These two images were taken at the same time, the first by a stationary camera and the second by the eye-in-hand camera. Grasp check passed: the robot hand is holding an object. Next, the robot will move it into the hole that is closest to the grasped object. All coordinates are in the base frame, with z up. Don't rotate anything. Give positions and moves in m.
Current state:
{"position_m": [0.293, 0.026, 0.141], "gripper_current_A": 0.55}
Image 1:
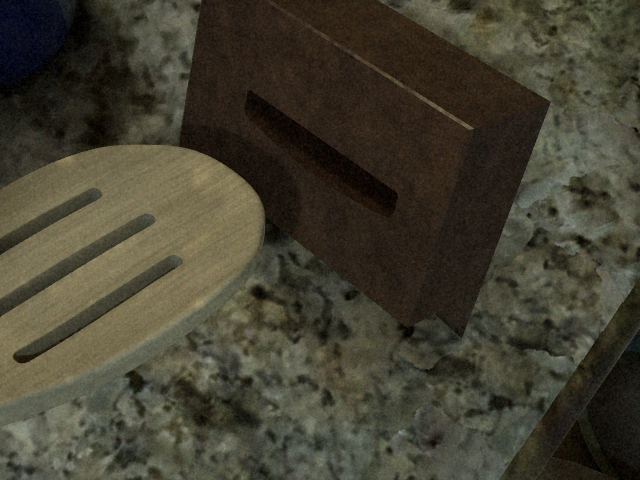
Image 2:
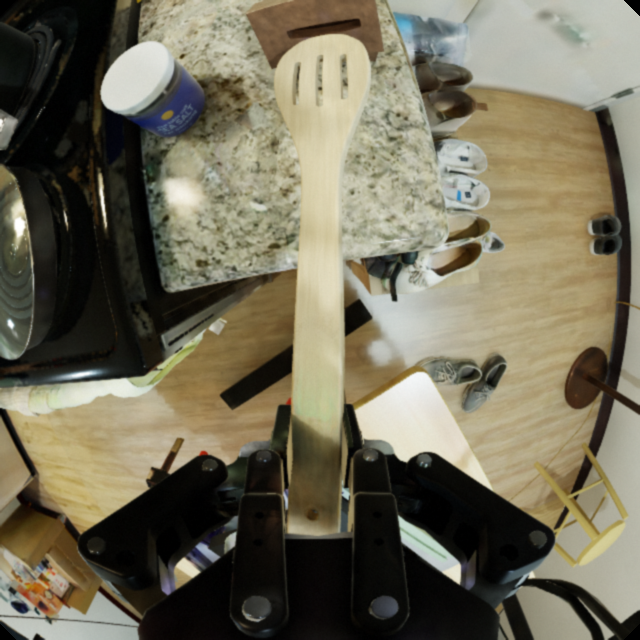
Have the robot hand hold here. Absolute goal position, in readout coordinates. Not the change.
[0.293, 0.026, 0.141]
